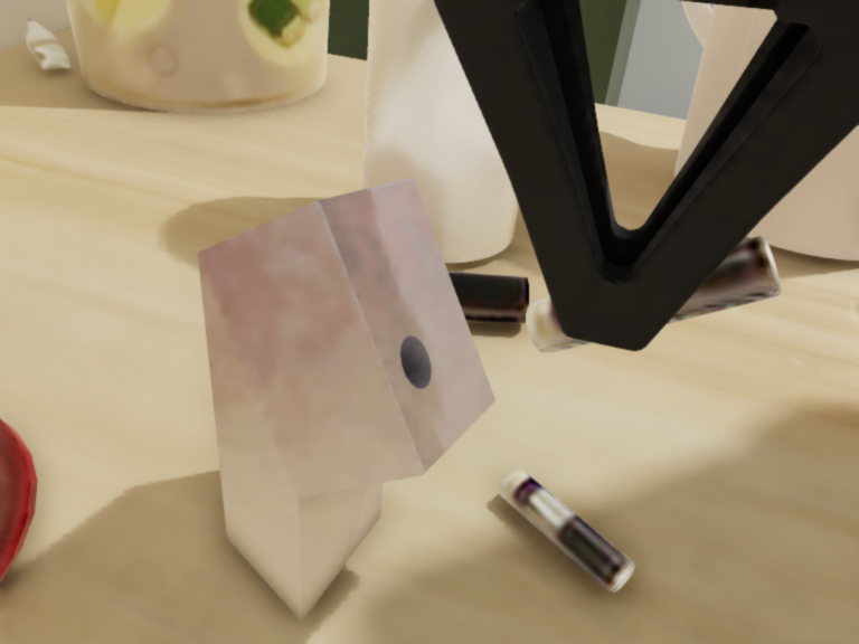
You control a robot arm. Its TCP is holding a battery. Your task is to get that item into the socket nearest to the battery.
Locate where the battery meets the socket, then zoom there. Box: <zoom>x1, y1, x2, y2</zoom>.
<zoom>340, 220, 600, 480</zoom>
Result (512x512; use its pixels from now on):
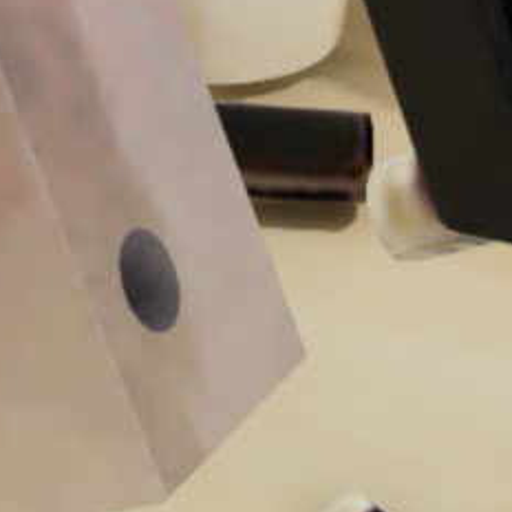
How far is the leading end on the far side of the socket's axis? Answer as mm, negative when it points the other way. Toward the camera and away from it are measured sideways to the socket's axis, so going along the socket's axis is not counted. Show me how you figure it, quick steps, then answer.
Leading end at [379, 217], socket at [150, 280]
Gap along the axis ≈ 26.8 mm
Pushed straight in, it lands at [154, 279]
Its miss has a component of 3.7 px further from the camera
Scale that way ≈ 4.87 px/mm
Offset = 3.7 / 4.87 = 0.8 mm
Answer: +0.8
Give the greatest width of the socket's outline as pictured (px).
107 px
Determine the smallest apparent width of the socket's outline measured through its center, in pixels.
55 px
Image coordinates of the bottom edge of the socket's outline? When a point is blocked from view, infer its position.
[164, 332]
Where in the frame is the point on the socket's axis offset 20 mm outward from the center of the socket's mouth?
[316, 234]
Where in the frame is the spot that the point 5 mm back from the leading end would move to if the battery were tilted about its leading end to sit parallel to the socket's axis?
[426, 204]
